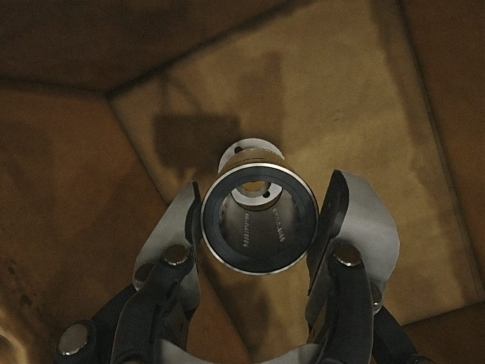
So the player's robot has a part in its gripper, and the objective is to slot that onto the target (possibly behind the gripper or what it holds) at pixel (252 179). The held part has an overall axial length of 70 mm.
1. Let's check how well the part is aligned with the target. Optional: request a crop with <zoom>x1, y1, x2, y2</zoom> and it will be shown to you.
<zoom>180, 140, 330, 290</zoom>
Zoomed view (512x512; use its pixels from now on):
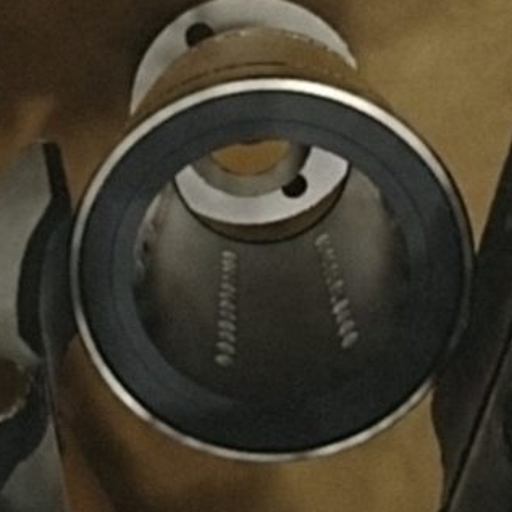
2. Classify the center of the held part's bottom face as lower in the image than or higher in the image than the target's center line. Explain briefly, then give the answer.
Leading end at (259, 155), target at (247, 133)
Gap along the axis ≈ 11.1 mm
Pushed straight on, it lands at (259, 141)
Its miss has a component of 7.8 px down in the image
Scale that way ≈ 4.58 px/mm
Offset = 7.8 / 4.58 = 1.7 mm
Answer: Lower
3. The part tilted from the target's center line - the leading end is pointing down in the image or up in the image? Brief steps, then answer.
Leading end at (259, 155)
50 mm back along its center line: (265, 230)
If it were straight, that would be at (262, 246)
The difference has a component of 15.7 px up in the image
At about 6.42 px/mm, that's 15.7 / 6.42 = 2.4 mm
Its back end leans asin(2.4 / 50) = 3° that way, so its leading end points down in the image
Answer: Down
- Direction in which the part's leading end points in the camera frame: [0.03, -0.21, 0.98]
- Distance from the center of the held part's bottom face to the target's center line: 3.1 mm
